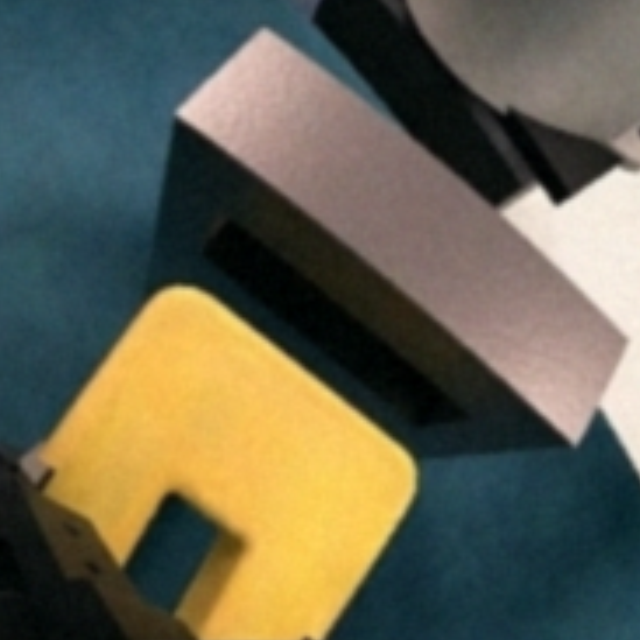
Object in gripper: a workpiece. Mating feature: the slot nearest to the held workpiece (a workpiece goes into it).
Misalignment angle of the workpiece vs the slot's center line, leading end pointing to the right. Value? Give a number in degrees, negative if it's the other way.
-1

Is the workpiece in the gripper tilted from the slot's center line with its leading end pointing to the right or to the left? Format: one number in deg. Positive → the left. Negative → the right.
1

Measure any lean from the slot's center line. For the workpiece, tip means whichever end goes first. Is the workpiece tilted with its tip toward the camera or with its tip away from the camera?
It's tilted 2° with its tip toward the camera.

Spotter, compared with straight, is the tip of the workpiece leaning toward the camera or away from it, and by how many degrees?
Toward the camera, 2°

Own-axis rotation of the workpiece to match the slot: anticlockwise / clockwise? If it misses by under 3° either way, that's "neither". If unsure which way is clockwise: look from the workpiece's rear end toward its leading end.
anticlockwise

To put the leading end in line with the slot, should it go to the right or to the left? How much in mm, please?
0.3 mm right

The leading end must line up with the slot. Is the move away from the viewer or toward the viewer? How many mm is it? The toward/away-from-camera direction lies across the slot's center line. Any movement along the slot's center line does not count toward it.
Unclear from this view: somewhere between 7.0 mm toward and 4.0 mm away. I'd look again from closer, or from another side.

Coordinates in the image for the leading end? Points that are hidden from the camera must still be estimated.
[292, 377]

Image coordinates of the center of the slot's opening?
[329, 329]

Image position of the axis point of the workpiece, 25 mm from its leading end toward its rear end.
[228, 466]

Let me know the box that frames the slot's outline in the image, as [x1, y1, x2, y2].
[199, 208, 474, 428]

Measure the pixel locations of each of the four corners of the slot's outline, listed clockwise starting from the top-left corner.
[217, 208], [474, 418], [416, 428], [199, 253]

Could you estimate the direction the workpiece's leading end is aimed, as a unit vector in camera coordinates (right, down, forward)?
[0.58, -0.80, 0.16]

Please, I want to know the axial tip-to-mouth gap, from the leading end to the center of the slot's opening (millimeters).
14.9

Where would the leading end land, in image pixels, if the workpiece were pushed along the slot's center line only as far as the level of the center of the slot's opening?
[328, 329]

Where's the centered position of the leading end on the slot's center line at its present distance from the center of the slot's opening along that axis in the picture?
[293, 378]
